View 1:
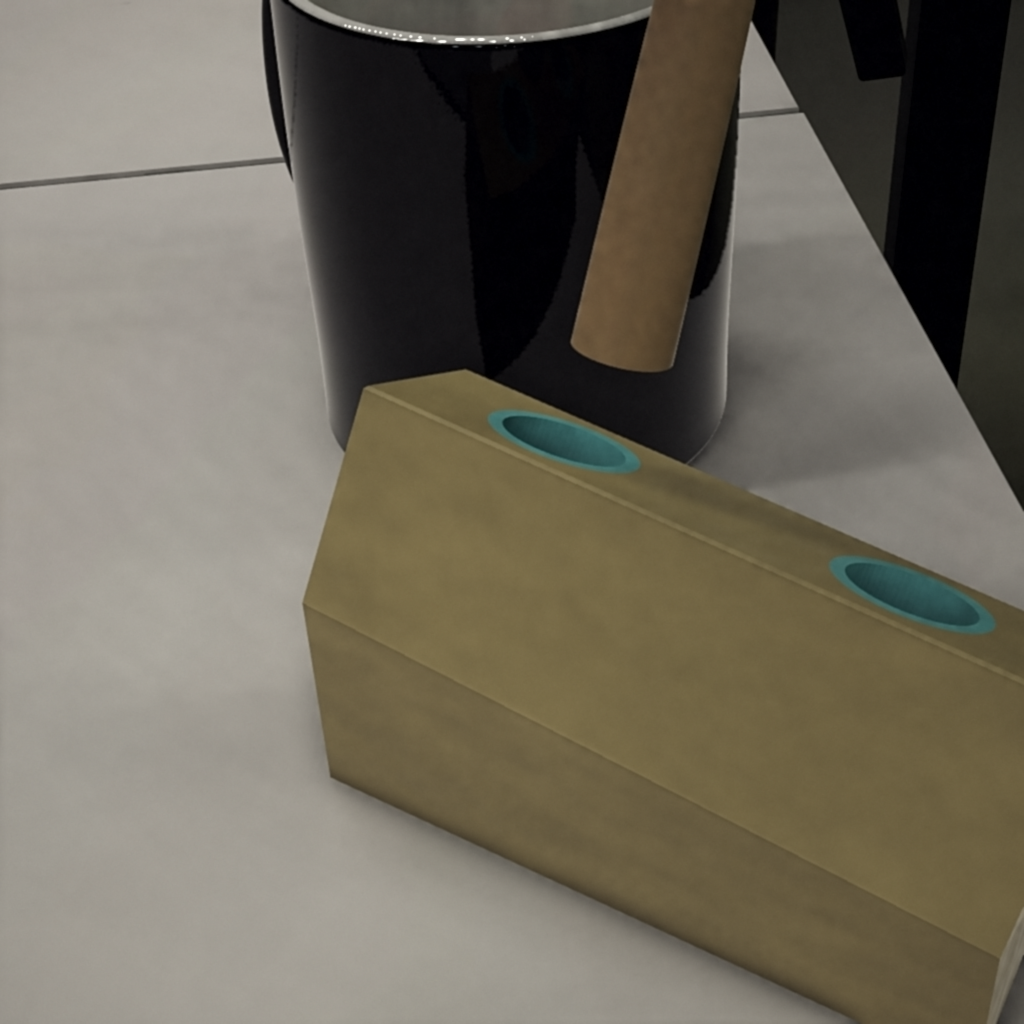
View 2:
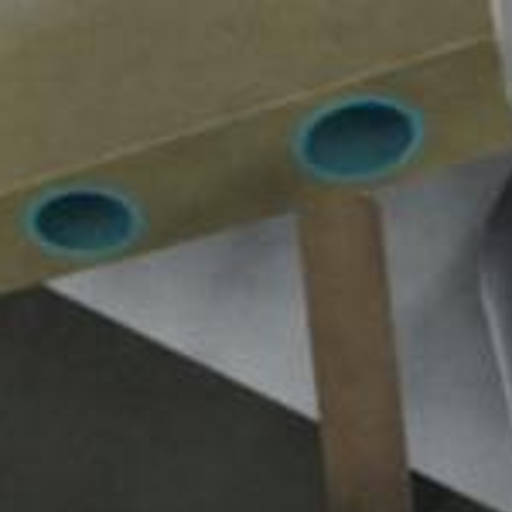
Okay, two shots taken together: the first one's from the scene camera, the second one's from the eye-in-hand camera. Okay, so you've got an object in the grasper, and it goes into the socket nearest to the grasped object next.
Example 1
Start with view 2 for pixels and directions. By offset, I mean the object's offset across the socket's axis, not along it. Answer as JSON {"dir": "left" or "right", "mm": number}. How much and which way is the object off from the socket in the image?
{"dir": "left", "mm": 4.6}

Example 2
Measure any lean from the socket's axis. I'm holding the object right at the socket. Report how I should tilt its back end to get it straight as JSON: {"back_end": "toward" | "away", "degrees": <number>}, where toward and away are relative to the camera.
{"back_end": "away", "degrees": 7}

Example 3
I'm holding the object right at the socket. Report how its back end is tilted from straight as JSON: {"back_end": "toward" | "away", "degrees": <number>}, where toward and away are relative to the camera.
{"back_end": "toward", "degrees": 7}
